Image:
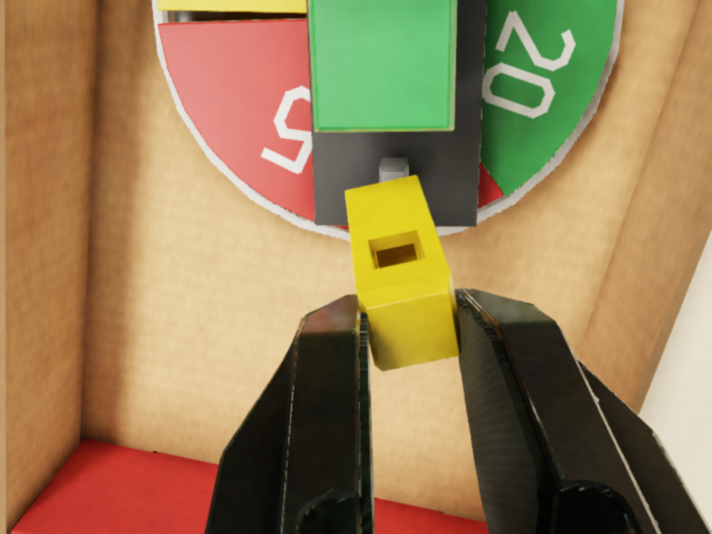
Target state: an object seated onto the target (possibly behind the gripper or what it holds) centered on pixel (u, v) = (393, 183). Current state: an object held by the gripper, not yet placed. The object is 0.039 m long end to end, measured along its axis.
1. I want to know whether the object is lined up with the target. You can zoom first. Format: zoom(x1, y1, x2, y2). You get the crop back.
zoom(320, 170, 480, 330)
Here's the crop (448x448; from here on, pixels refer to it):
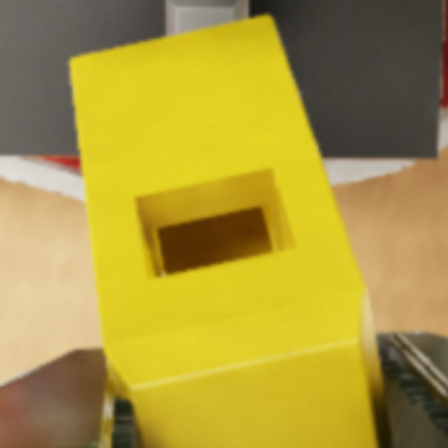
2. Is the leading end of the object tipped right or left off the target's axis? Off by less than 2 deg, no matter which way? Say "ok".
Left
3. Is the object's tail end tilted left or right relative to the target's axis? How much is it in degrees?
Right, 9 deg
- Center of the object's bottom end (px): (188, 124)
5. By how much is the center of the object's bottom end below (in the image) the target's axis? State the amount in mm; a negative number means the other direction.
0
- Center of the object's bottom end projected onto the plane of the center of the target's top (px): (202, 42)
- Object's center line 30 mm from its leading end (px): (243, 364)
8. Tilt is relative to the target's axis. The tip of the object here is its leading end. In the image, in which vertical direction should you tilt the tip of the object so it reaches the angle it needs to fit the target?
Down
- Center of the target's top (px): (205, 37)
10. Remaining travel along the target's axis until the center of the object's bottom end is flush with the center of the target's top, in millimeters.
Hard to tell from nearly end-on: probably 9 to 25 mm. A look from the side would settle it.
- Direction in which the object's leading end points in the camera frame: [-0.06, -0.51, 0.86]
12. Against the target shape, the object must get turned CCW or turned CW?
CW
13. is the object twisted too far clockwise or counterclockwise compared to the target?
counterclockwise
